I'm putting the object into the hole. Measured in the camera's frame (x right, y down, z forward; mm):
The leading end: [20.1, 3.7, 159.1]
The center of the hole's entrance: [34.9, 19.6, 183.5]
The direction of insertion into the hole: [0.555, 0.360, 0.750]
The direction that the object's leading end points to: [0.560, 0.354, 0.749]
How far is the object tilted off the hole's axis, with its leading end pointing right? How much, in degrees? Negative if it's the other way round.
0

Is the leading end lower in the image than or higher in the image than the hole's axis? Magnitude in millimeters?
3.8 mm higher

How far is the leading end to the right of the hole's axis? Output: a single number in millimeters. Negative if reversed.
3.7
